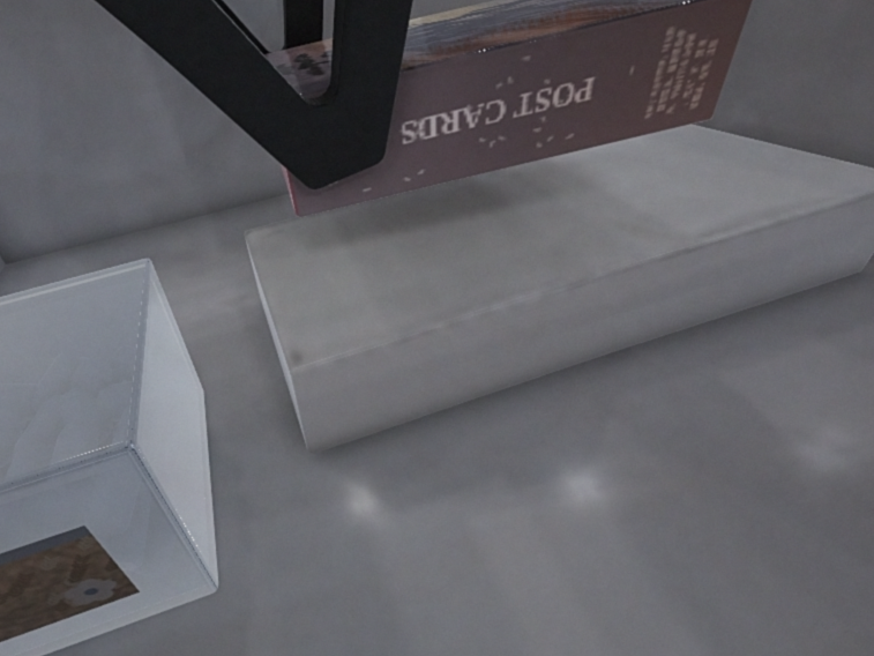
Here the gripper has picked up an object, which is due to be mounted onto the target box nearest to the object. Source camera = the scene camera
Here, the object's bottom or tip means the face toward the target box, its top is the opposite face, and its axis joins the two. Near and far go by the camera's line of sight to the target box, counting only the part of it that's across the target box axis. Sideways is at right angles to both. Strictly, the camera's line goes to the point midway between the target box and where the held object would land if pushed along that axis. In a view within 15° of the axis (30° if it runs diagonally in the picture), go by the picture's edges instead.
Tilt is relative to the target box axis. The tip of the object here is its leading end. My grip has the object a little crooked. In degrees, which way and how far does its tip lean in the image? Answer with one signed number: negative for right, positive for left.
-2°
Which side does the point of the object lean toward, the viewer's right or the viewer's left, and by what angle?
The viewer's right, 2°
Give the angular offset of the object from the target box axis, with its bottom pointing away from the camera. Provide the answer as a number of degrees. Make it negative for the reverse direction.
1
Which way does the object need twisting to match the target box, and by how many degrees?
Counterclockwise, 7°
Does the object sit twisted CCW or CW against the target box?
It sits twisted 7° CW.
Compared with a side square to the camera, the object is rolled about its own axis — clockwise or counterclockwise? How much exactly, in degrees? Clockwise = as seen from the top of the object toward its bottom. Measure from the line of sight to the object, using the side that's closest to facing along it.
Counterclockwise, 25°
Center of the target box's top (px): (535, 206)
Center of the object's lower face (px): (443, 130)
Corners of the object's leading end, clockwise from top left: (271, 136), (535, 73), (716, 121), (296, 221)
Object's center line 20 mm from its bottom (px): (442, 45)
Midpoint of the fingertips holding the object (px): (316, 130)
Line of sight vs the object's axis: 69°
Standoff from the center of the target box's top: 22 mm
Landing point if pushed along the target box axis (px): (440, 207)
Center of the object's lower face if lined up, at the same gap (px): (549, 123)
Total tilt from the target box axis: 2°
